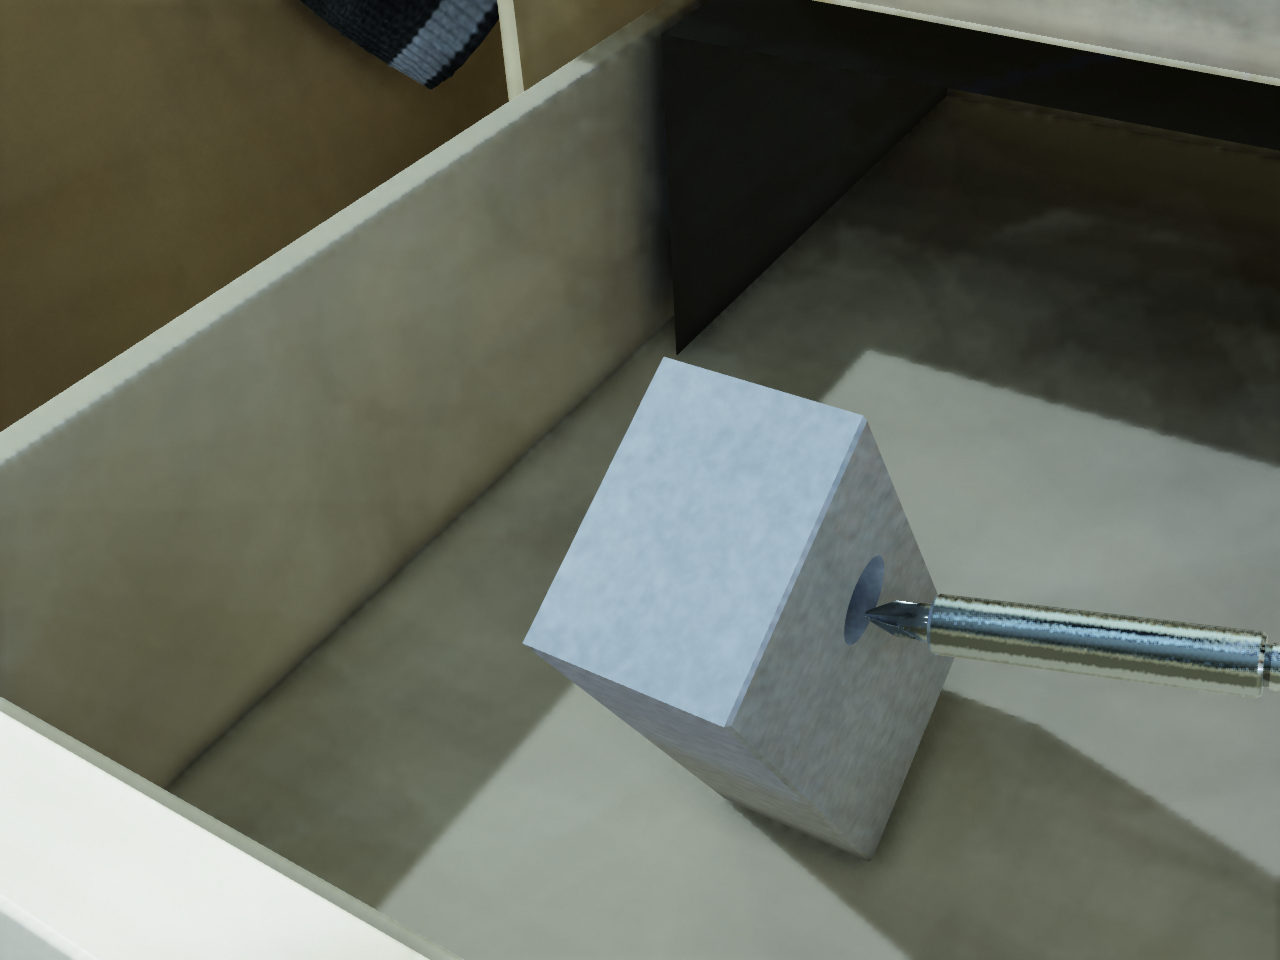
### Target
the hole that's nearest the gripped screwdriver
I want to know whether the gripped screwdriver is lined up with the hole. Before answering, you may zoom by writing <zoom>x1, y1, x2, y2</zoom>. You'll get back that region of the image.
<zoom>760, 440, 1070, 750</zoom>
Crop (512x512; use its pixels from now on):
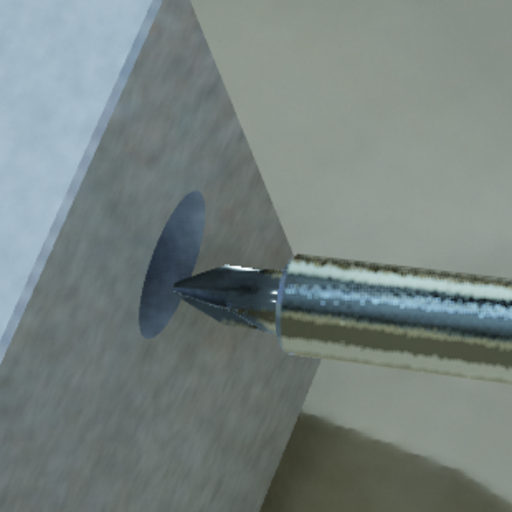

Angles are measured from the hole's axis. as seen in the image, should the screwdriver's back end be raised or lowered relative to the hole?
it should be lowered.

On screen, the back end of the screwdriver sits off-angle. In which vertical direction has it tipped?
Up

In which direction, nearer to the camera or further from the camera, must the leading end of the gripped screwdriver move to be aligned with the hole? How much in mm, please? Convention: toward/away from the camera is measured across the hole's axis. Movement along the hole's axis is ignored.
Nearer, 2.1 mm

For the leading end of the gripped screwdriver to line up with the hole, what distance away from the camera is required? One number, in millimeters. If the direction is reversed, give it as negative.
-2.1
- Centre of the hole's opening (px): (172,265)
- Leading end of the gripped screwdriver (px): (174,288)
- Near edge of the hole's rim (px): (151,257)
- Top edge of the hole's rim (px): (198,190)
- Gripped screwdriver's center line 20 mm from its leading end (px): (384,315)
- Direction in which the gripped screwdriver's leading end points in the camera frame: [-0.89, -0.08, 0.45]
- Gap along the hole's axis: 0.3 mm
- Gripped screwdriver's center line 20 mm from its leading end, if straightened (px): (375,361)
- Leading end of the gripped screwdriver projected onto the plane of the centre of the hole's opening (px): (171,287)
